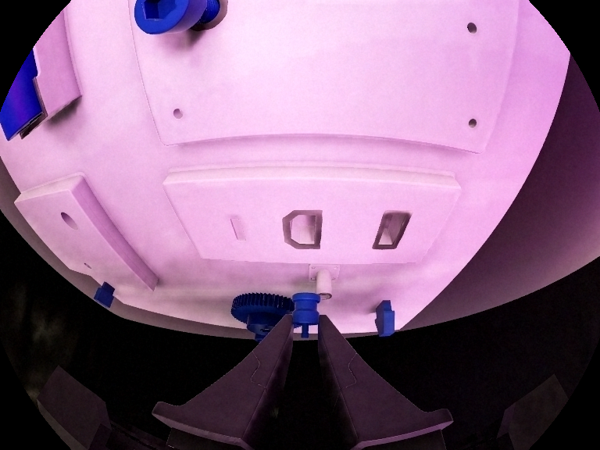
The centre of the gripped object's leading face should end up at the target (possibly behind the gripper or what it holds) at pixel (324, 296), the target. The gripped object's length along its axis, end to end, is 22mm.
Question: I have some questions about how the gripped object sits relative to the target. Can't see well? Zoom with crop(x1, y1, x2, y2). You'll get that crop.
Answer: crop(240, 260, 340, 360)
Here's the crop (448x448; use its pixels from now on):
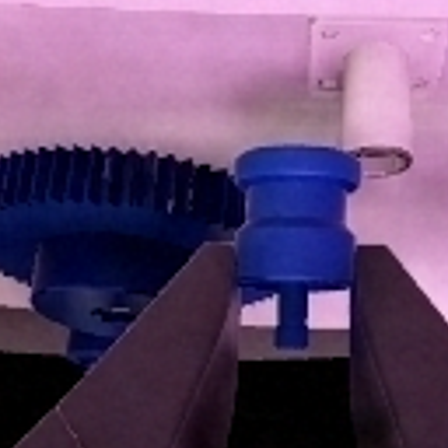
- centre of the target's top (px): [378, 164]
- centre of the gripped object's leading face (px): [298, 159]
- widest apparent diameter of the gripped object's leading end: 127 px
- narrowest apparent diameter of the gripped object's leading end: 30 px
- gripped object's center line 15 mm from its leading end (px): [293, 286]
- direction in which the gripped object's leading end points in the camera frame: [0.04, -0.84, 0.54]
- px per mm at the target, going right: 8.2
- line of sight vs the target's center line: 65°
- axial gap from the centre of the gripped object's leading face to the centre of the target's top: 2.1 mm
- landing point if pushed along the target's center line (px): [298, 142]
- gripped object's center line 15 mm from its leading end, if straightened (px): [293, 281]
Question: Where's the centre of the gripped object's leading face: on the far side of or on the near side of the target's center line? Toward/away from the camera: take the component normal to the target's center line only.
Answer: near side
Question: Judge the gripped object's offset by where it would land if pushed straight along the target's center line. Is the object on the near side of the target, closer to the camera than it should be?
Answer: Yes
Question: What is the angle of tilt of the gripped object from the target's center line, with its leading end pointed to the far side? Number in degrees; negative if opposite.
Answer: -10
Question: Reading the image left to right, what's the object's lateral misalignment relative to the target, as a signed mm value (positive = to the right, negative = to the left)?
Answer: -9.5 mm
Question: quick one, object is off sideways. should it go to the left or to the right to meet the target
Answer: to the right
